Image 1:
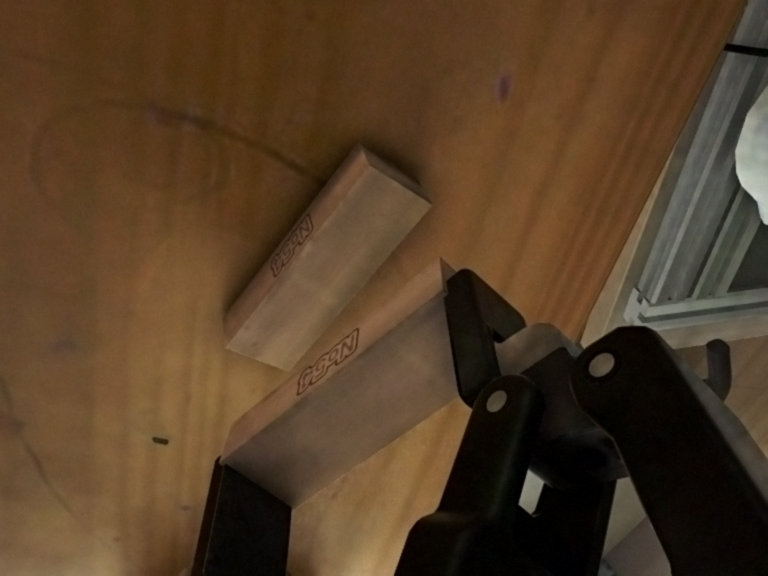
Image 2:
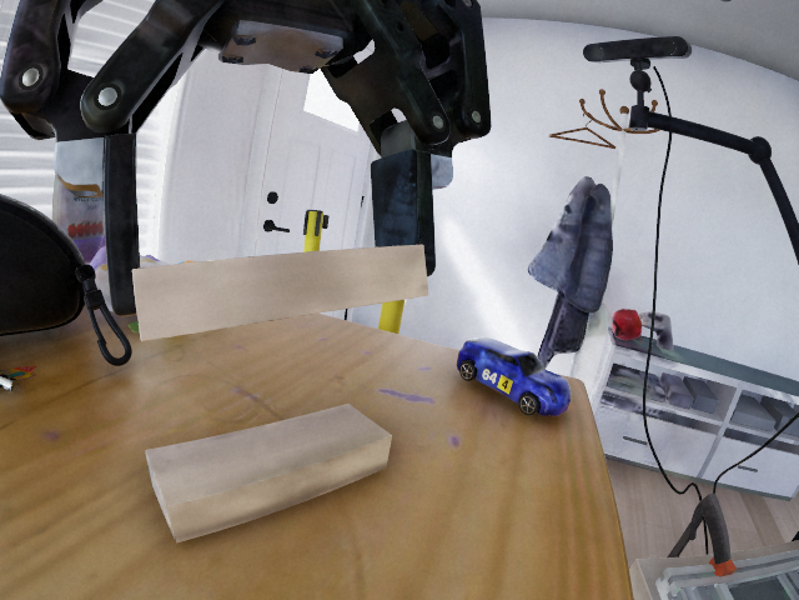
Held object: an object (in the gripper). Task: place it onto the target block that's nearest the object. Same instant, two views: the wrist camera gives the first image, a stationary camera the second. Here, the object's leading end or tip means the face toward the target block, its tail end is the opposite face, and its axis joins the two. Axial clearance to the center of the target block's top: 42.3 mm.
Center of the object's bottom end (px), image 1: (361, 375)
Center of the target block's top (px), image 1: (325, 278)
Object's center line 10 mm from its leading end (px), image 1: (358, 401)
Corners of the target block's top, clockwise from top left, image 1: (370, 162), (435, 204), (288, 373), (222, 348)
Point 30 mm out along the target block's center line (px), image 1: (344, 345)
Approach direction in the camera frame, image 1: [-0.24, -0.61, 0.76]
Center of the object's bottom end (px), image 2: (287, 313)
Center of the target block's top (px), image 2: (274, 446)
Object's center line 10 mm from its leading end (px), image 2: (283, 274)
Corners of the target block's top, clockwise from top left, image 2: (143, 449), (349, 402), (394, 435), (165, 507)
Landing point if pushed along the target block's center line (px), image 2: (281, 447)
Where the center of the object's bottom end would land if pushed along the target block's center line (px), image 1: (331, 277)
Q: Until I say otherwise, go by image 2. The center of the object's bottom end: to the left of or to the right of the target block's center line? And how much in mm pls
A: Right, 1.9 mm
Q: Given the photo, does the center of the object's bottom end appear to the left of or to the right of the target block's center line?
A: Right
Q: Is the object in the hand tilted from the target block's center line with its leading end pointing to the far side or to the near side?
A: Near side
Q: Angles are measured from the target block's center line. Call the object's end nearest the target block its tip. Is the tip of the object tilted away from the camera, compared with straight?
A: No
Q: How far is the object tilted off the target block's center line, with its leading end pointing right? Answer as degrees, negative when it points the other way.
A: +12
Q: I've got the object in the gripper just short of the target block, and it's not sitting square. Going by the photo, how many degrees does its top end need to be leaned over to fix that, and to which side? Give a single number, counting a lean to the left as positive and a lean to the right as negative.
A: -12°
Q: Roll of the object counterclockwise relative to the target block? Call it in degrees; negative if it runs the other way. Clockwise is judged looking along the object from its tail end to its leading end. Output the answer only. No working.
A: -7
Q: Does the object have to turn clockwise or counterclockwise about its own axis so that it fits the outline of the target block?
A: Counterclockwise
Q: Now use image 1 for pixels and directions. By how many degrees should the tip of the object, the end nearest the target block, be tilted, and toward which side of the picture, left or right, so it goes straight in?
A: 14° to the left
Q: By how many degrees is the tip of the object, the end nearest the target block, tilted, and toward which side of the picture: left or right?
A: 14° to the right
